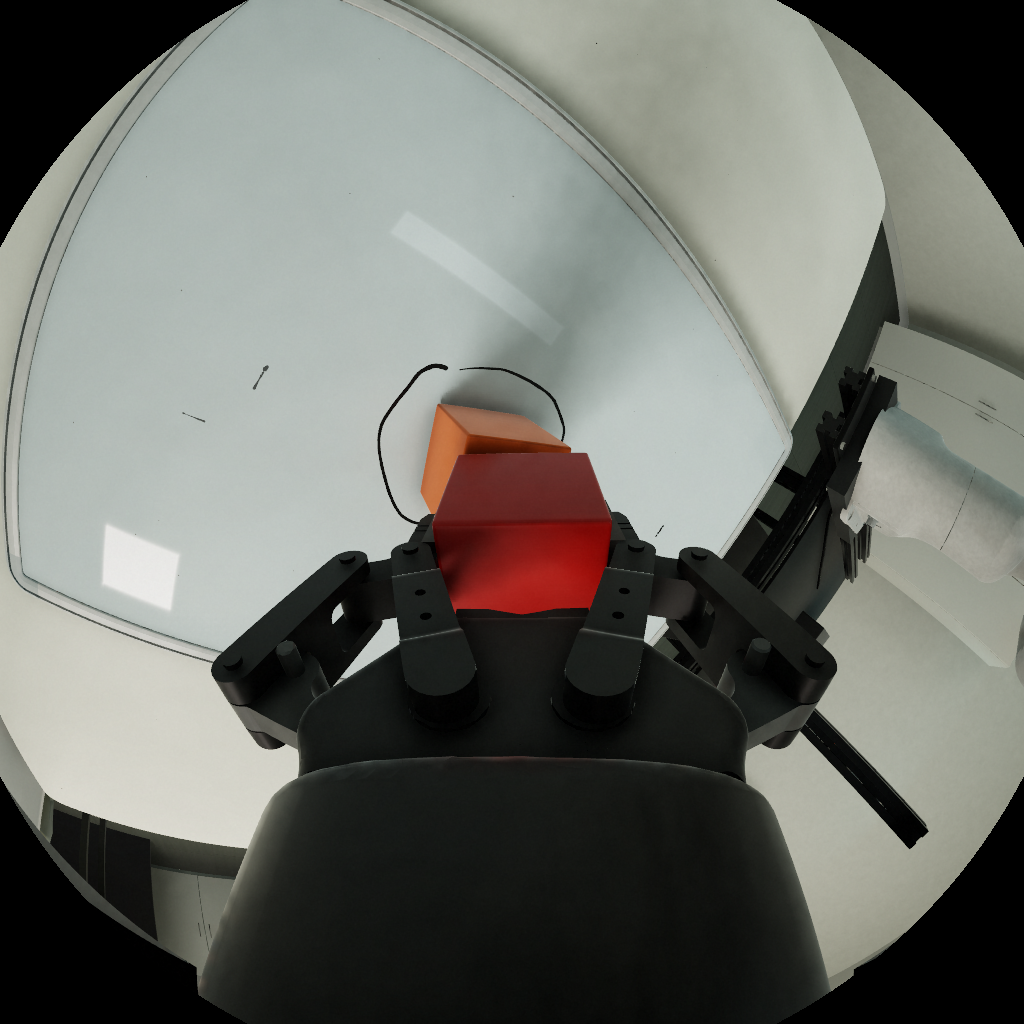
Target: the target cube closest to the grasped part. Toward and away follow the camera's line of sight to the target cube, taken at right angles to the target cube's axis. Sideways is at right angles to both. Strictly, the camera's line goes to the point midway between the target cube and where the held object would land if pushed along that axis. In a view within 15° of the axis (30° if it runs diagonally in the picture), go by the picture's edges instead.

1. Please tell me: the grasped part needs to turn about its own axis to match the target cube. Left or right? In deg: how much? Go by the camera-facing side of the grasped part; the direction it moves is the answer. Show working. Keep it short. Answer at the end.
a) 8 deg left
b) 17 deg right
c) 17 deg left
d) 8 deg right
Across its leading end, its midline runs from (463, 509) to (584, 508)
Matched to the target cube, that would run from (464, 493) to (580, 523)
So it's rolled about 17° left
Answer: b
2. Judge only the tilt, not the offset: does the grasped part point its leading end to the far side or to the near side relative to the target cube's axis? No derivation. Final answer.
far side
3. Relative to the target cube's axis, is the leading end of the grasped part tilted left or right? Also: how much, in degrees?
right, 20 deg
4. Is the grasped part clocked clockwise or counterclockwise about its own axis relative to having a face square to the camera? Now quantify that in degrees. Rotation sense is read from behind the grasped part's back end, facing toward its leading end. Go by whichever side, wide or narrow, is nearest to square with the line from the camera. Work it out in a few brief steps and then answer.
Across its leading end, its midline runs from (463, 509) to (584, 508)
Square to the camera, that would run from (462, 508) to (584, 509)
So it's rolled about 1° counterclockwise
Answer: counterclockwise, 1 deg
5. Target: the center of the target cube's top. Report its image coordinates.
(509, 495)
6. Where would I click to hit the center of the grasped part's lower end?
(523, 508)
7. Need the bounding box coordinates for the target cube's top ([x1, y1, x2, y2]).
[445, 434, 573, 544]
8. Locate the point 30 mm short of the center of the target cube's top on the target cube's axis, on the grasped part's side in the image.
(542, 531)
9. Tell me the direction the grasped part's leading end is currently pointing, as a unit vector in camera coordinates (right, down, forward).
[0.03, -0.51, 0.86]
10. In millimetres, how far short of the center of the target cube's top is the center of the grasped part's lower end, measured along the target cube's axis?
12.8 mm
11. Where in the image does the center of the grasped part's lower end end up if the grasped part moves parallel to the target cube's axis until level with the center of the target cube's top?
(510, 494)
